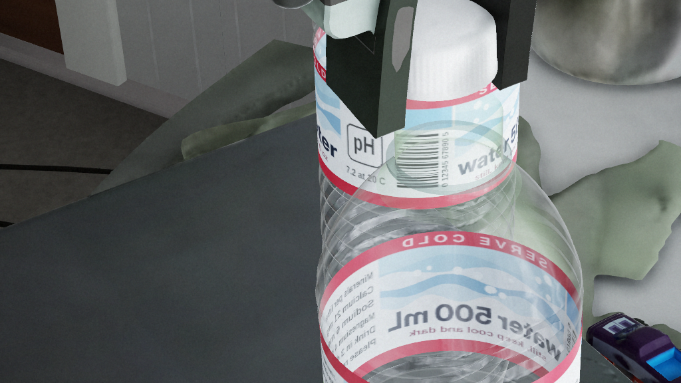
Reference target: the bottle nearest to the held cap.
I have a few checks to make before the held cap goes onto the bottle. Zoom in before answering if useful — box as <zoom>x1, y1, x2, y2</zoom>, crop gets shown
<zoom>260, 0, 560, 300</zoom>
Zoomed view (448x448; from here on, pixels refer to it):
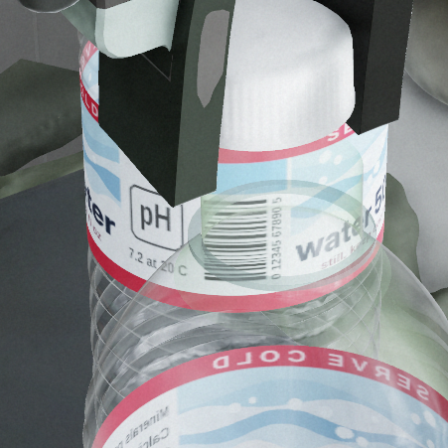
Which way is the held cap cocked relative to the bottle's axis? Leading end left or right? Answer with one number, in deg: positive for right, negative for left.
1
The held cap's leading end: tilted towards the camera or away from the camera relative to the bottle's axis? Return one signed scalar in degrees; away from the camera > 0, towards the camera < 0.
-1
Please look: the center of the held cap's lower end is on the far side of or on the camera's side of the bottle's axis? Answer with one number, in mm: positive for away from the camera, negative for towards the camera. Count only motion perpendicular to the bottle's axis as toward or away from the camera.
2.5
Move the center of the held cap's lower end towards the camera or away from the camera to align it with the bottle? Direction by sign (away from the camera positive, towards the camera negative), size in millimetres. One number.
-2.5
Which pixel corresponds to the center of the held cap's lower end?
[260, 102]
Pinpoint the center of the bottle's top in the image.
[281, 229]
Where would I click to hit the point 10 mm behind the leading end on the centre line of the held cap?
[258, 41]
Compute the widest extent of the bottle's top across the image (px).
187 px
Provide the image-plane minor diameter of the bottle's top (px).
105 px
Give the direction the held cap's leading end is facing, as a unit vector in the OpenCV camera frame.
[0.06, 0.82, 0.56]
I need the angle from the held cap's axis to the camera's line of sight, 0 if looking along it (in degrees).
60°
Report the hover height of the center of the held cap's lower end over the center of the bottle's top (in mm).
20.5 mm
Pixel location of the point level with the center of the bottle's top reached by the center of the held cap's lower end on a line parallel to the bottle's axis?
[261, 219]
